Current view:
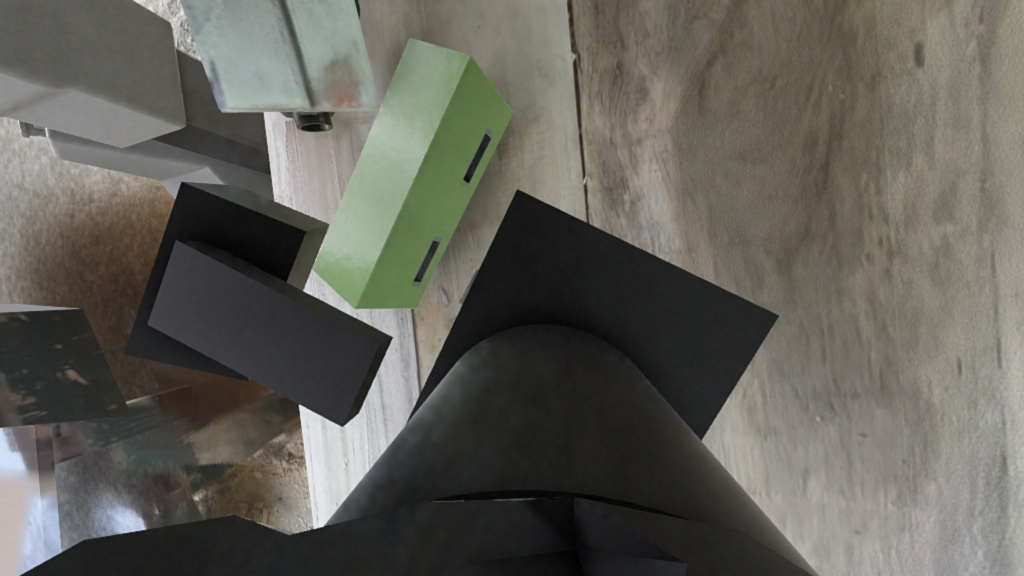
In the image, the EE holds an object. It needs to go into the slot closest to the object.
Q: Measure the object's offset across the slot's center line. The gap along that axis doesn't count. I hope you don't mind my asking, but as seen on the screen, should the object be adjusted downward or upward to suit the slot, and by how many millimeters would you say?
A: Downward, 3.0 mm
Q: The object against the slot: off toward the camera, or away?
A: away
